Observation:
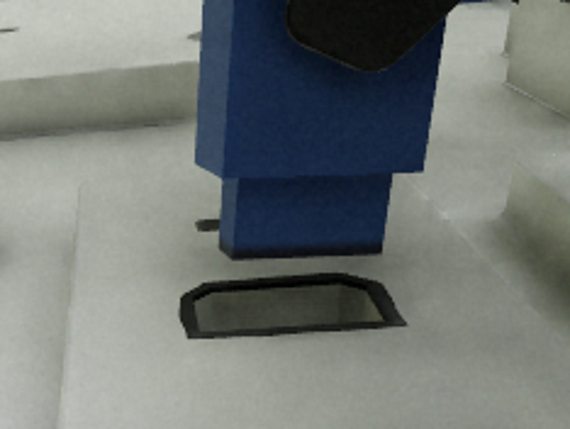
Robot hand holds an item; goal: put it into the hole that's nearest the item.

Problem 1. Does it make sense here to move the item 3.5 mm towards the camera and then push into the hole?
Not yet. Tilt the item's top 2.5° left and 9.0° towards the camera, pivoting on its lower end. Turn it 8.8° clockwise, as seen from its top. Then make that move, and push it straight in.

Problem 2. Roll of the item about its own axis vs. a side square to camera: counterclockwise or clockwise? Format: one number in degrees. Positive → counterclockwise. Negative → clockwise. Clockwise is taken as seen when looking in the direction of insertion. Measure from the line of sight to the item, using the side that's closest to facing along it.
20.3

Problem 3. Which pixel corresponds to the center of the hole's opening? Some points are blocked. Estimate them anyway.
(283, 303)

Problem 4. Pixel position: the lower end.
(295, 249)

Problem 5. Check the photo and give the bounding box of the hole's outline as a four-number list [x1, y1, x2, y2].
[190, 276, 389, 332]

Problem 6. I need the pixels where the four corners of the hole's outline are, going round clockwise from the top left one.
(190, 288), (362, 276), (389, 320), (198, 332)

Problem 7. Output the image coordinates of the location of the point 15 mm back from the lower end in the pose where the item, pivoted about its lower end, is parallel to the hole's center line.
(302, 110)

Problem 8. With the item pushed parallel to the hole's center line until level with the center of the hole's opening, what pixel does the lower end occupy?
(292, 290)
